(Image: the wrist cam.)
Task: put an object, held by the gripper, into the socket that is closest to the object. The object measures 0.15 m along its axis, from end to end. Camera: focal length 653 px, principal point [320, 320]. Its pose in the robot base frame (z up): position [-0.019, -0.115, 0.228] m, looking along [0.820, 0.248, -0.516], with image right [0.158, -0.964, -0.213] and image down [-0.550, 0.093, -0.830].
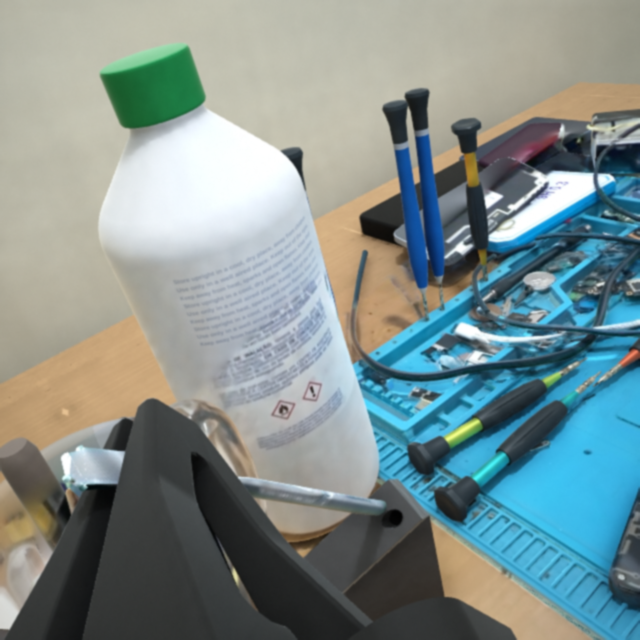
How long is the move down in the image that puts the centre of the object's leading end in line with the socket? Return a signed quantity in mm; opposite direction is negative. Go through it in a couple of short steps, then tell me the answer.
Leading end at [380, 508], socket at [392, 519]
Gap along the axis ≈ 0.4 mm
Pushed straight in, it lands at [381, 508]
Its miss has a component of 10.7 px up in the image
Scale that way ≈ 2.98 px/mm
Offset = 10.7 / 2.98 = 3.6 mm
Answer: +3.6
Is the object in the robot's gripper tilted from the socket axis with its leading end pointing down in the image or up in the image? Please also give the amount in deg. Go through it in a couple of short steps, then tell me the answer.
Leading end at [380, 508]
50 mm back along its center line: [324, 498]
If it were straight, that would be at [349, 517]
The difference has a component of 18.0 px up in the image
At about 3.69 px/mm, that's 18.0 / 3.69 = 4.9 mm
Its rear end leans asin(4.9 / 50) = 6° that way, so its leading end points down in the image
Answer: 6 degrees down
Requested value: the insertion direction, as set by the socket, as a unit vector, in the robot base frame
[0.69, 0.00, -0.73]
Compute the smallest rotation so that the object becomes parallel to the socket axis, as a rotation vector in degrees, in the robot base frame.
[6, -6, 6]
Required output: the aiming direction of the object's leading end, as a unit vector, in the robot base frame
[0.60, -0.15, -0.78]
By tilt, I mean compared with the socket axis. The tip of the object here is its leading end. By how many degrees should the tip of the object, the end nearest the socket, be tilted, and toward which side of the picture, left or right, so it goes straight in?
9° to the left
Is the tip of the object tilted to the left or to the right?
The tip is tilted to the right.
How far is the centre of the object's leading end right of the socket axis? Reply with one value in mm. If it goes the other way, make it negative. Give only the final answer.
-3.8
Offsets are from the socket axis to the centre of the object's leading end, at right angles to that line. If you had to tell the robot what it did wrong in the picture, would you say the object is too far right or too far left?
I'd say it's too far left.
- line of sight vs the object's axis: 19 degrees
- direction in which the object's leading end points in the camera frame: [0.40, 0.31, 0.86]
